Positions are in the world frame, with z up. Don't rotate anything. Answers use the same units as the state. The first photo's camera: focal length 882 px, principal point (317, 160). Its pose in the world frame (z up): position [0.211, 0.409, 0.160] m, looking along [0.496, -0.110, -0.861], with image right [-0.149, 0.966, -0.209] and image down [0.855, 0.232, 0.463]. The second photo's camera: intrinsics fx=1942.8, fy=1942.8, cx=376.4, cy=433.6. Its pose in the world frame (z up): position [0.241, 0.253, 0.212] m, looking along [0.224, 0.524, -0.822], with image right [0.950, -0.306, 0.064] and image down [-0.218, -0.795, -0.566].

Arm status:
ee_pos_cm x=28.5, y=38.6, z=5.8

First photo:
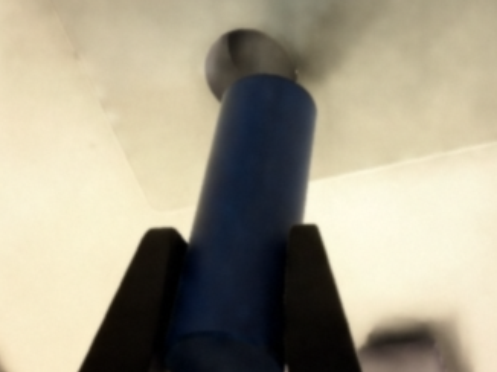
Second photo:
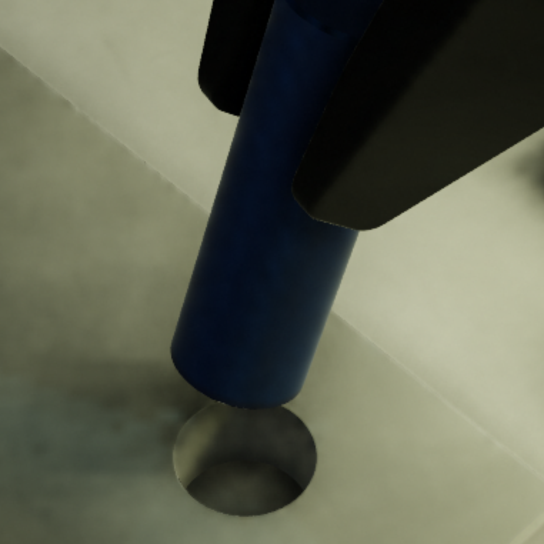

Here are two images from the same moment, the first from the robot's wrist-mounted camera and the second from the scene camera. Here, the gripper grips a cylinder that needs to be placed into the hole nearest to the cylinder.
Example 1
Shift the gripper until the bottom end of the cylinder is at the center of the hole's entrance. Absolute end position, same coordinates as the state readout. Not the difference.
x=28.4, y=38.0, z=4.8
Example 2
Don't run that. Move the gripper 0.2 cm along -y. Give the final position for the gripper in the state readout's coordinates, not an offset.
x=28.5, y=38.4, z=5.8
